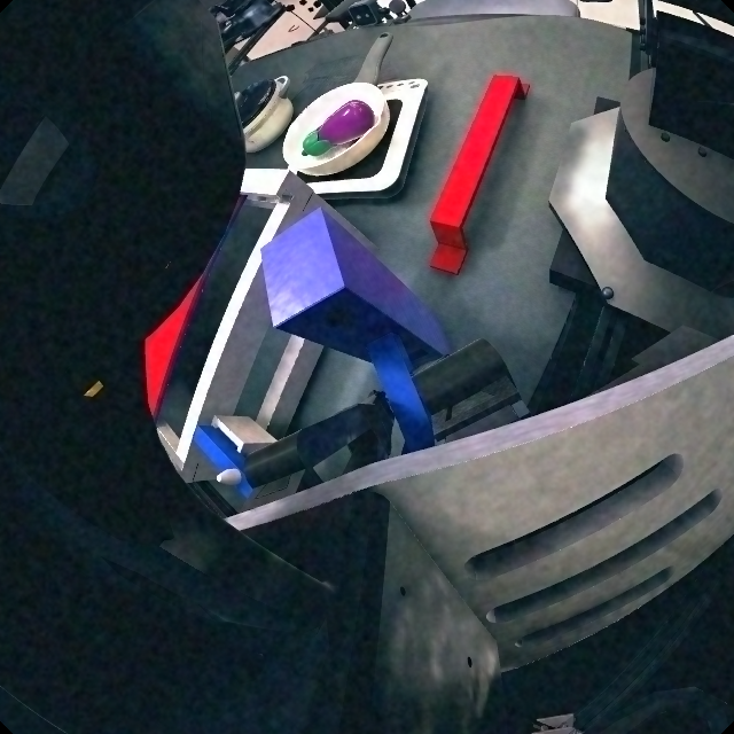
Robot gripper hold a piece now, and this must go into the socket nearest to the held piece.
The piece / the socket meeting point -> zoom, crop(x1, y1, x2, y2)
crop(330, 280, 490, 440)
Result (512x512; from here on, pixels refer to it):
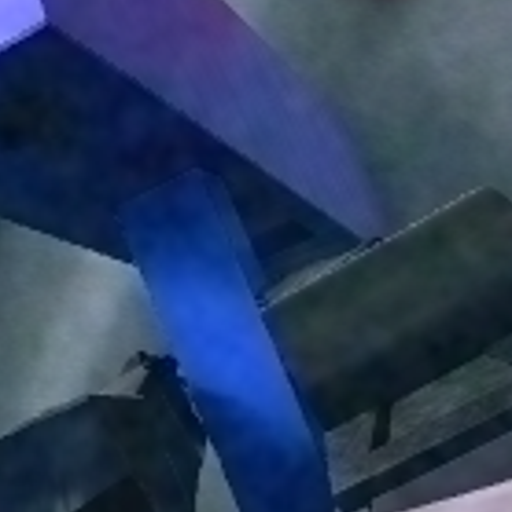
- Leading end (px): (167, 190)
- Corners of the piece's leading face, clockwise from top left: (112, 208), (197, 166), (220, 174), (140, 213)
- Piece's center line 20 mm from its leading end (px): (220, 315)
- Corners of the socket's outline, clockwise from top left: (101, 208), (200, 161), (237, 185), (145, 227)
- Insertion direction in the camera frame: [-0.27, -0.91, 0.30]
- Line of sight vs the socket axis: 69 deg
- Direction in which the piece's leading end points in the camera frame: [-0.38, -0.91, 0.16]
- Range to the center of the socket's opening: 17.7 cm
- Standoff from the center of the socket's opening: 3.0 mm

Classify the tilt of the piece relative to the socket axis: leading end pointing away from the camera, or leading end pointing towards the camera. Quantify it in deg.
9 deg towards

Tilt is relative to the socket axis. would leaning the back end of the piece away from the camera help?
no

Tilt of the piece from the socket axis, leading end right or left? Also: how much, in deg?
5 deg left

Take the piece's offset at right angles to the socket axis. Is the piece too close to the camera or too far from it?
Too close

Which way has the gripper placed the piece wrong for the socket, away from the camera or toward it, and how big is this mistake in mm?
Toward the camera, 10.4 mm.
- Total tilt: 10 deg
